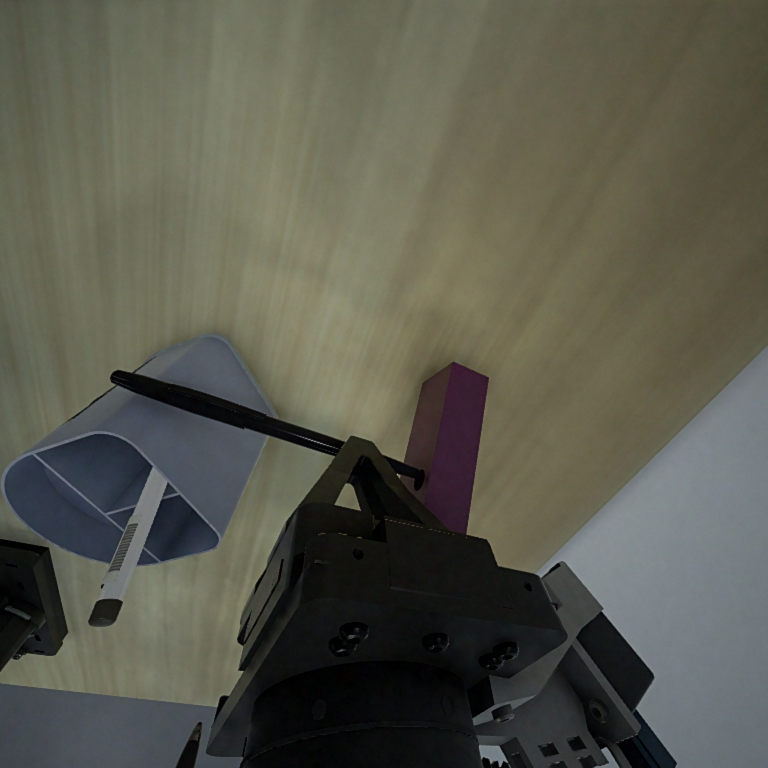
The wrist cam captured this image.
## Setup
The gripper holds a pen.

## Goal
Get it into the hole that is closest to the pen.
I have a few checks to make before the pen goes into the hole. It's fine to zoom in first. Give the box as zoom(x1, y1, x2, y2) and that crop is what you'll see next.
zoom(360, 420, 460, 520)
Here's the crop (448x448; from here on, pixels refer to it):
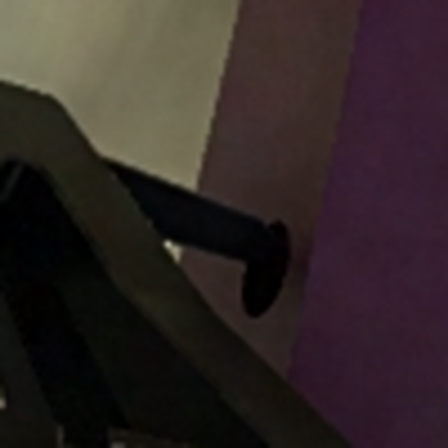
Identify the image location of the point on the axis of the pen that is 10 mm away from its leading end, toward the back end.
(192,220)
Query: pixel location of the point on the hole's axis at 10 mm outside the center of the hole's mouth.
(192,243)
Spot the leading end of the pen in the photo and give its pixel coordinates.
(266,244)
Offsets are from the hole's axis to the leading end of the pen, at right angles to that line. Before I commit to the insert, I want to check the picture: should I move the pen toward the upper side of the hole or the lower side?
Move it toward the lower side in the picture.
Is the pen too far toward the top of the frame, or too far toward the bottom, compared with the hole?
Too far toward the top
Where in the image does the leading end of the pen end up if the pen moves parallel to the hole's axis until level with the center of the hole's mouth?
(277,248)
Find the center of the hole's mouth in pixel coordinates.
(265,269)
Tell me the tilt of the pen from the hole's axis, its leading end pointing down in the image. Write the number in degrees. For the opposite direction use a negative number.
-1
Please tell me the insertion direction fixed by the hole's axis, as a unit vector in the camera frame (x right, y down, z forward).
[0.90, 0.37, 0.23]
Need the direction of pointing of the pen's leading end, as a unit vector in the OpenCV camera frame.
[0.91, 0.35, 0.23]
